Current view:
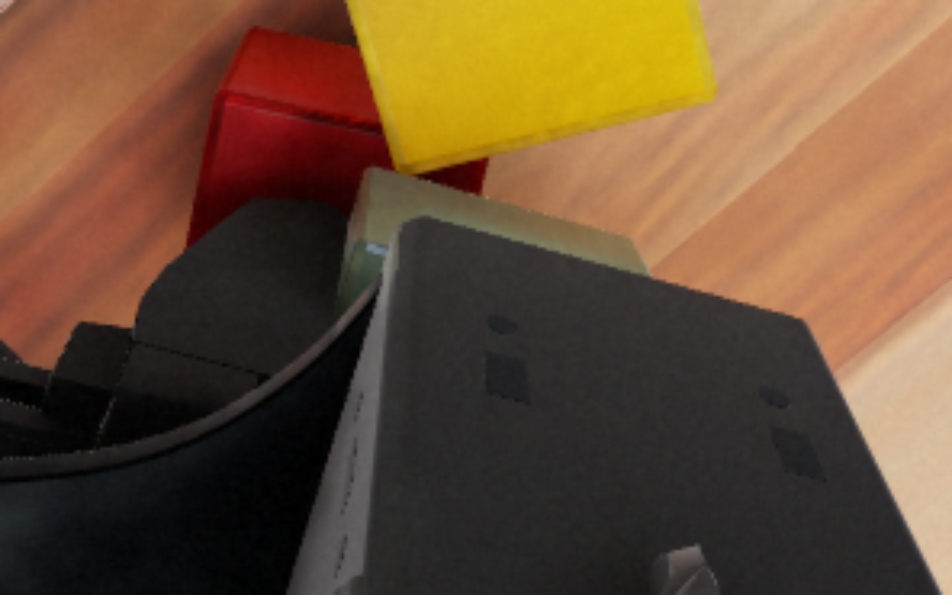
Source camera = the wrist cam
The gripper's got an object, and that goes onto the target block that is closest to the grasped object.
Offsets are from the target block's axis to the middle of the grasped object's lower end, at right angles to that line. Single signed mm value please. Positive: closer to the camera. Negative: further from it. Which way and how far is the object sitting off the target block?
-4.8
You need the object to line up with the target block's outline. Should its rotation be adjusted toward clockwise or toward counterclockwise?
It should be adjusted toward counterclockwise.
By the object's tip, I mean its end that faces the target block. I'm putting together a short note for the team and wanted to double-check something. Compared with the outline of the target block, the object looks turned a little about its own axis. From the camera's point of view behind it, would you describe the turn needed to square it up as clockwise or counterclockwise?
Counterclockwise
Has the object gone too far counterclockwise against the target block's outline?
No
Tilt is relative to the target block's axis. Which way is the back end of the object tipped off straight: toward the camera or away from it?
The back end is tipped toward the camera.
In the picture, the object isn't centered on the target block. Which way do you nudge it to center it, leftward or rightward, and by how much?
Leftward, 15.1 mm
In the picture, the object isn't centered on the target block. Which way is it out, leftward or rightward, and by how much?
Rightward, 15.1 mm
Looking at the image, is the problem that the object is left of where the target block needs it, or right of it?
It's right of it.
